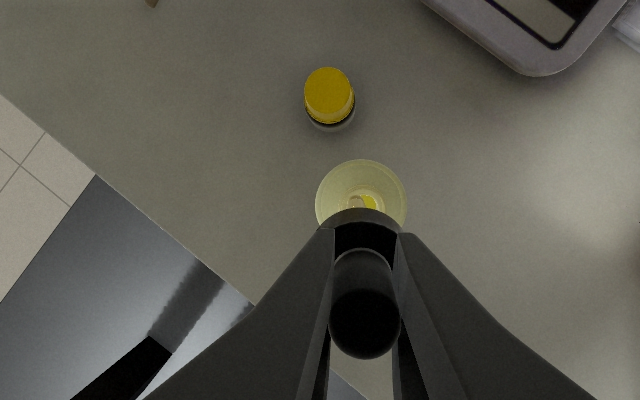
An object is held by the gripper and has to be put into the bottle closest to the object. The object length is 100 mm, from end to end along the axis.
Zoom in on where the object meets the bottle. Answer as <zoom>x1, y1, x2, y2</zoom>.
<zoom>310, 150, 410, 250</zoom>
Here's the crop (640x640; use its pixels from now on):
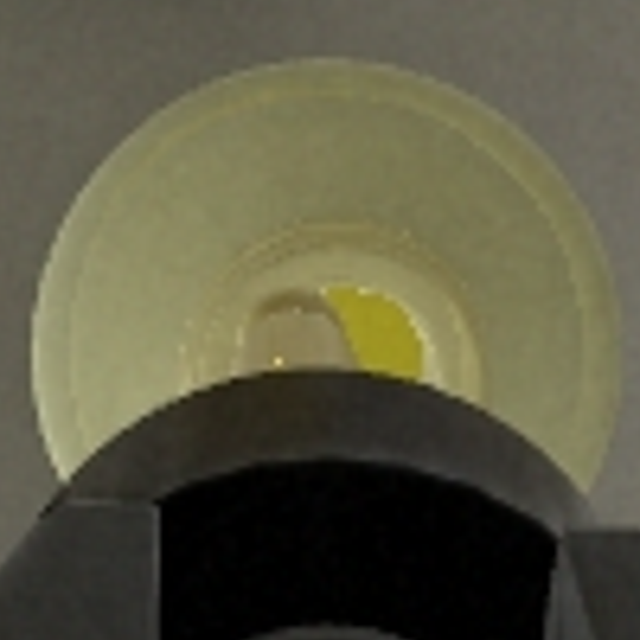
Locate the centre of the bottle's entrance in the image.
(342, 385)
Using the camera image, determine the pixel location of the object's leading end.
(292, 329)
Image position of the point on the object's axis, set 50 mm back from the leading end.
(310, 589)
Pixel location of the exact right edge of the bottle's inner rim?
(440, 386)
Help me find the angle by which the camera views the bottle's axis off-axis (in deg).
4.7°
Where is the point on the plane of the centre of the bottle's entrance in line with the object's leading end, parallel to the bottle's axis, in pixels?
(288, 321)
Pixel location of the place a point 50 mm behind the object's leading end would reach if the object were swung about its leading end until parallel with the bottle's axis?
(318, 399)
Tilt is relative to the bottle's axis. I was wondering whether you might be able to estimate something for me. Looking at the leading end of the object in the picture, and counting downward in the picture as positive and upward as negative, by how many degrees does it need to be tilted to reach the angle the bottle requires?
+8.7°
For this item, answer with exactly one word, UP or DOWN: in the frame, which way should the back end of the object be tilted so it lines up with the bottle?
UP
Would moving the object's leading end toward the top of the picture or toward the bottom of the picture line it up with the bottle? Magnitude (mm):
Down, 3.8 mm
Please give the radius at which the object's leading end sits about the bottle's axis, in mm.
4.9 mm
